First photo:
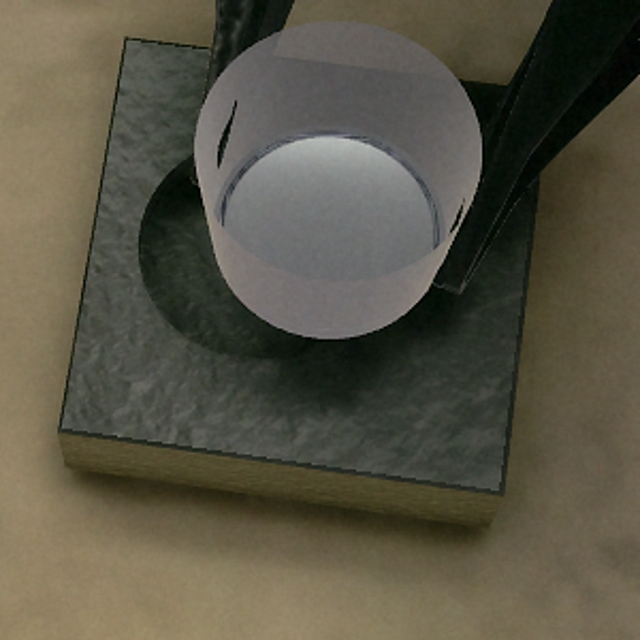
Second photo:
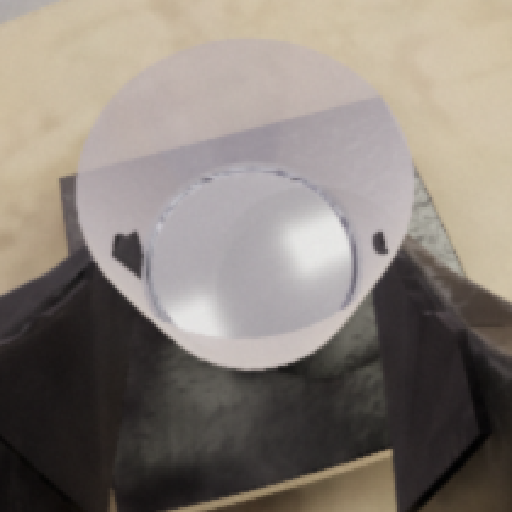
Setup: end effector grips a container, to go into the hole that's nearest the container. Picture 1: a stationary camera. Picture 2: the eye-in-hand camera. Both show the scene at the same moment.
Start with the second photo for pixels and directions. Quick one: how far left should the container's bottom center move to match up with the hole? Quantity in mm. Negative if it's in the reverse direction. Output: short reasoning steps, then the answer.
Bottom at (251, 261), hole at (316, 276)
Gap along the axis ≈ 18.8 mm
Pushed straight in, it lands at (255, 289)
Its miss has a component of 61.0 px left
Scale that way ≈ 3.77 px/mm
Offset = 61.0 / 3.77 = 16.2 mm
So: -16.2
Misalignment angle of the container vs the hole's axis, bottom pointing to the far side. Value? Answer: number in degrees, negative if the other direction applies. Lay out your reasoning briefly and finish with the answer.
If it were straight, the container would be seen about 24° from end-on
It's seen about 21° from end-on
Its top leans 24 - 21 = 3° to the near side, so its bottom points to the far side
So: 3
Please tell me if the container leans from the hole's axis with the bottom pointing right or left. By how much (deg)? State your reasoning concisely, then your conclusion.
Bottom at (251, 261)
30 mm back along its center line: (246, 207)
If it were straight, that would be at (244, 201)
The difference has a component of 3.1 px right
At about 5.04 px/mm, that's 3.1 / 5.04 = 0.6 mm
Its top leans asin(0.6 / 30) = 1° that way, so its bottom points left
So: left, 1 degree
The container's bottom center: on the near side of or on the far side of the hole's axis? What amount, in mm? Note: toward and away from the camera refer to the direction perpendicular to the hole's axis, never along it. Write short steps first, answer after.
The second photo: bottom at (251, 261), hole at (316, 276)
The first photo: bottom at (328, 232), hole at (255, 246)
Let g be the gap along the axis, d the offset away from the second photo's camera, and s the offset to the right in the second photo
s ≈ -16.2 mm
In the second photo it looks 1.9 mm out along the axis: 0.38 g + 0.92 d + 0.11 s = 1.9
In the first photo it looks 4.0 mm out along the axis: 0.34 g - 0.88 d + 0.34 s = 4.0
Solving: g = 18.5 mm, d = -3.6 mm
So: near side, 3.6 mm
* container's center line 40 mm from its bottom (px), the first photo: (336, 159)
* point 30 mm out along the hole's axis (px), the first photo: (257, 201)
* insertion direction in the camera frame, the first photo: [0.04, 0.30, 0.95]
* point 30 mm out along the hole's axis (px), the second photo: (320, 225)
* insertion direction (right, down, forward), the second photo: [0.05, 0.57, 0.82]
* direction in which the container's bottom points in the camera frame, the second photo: [0.03, 0.53, 0.85]
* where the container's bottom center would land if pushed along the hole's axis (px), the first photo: (324, 259)
